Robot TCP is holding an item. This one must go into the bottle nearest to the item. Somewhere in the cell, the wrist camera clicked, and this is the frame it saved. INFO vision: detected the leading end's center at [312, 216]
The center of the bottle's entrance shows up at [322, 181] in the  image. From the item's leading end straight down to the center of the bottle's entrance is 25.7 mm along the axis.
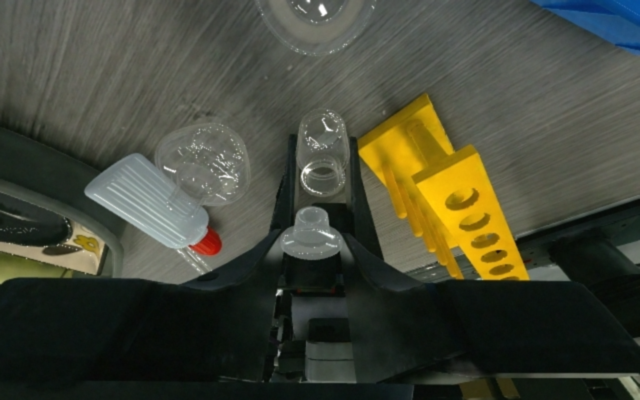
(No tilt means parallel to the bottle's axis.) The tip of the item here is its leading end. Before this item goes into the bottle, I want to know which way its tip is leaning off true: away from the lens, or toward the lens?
Toward the lens

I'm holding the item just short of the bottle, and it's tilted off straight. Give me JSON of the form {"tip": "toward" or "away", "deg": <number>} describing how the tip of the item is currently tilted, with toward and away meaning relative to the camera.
{"tip": "toward", "deg": 5.2}

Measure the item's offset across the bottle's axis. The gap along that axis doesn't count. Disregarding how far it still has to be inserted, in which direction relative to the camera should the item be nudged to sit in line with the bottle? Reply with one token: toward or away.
toward

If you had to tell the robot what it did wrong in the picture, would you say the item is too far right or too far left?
I'd say it's too far left.
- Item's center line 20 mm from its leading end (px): [311, 242]
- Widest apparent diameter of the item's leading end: 32 px
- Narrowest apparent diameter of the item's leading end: 19 px
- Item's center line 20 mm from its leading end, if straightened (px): [311, 240]
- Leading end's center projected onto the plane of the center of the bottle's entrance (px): [313, 190]
